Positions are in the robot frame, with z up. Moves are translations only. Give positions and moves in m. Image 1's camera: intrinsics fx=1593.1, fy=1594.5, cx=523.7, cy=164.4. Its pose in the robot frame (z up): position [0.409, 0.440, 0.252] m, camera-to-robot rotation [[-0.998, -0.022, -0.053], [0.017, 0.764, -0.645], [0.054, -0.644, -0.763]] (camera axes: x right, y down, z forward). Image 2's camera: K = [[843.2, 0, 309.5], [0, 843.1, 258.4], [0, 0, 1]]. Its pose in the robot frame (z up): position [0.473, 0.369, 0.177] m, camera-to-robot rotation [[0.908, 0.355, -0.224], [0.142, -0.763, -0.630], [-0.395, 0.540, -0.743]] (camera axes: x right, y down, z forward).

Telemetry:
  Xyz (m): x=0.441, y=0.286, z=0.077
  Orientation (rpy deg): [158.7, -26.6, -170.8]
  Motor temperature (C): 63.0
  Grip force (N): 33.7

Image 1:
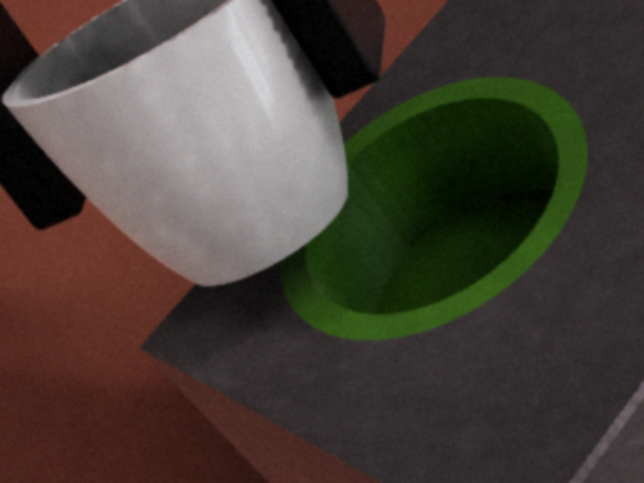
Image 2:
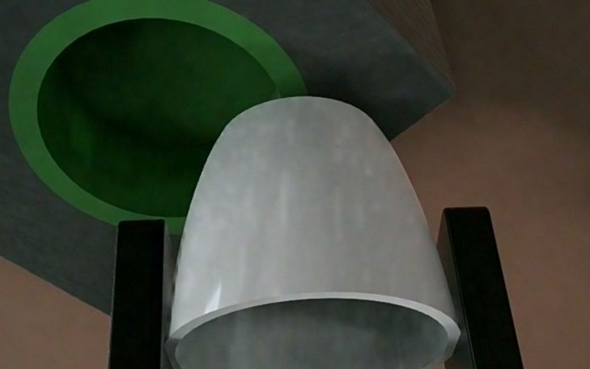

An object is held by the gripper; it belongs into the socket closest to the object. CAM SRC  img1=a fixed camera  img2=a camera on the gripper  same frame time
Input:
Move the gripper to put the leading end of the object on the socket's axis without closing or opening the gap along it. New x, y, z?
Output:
x=0.421, y=0.282, z=0.087
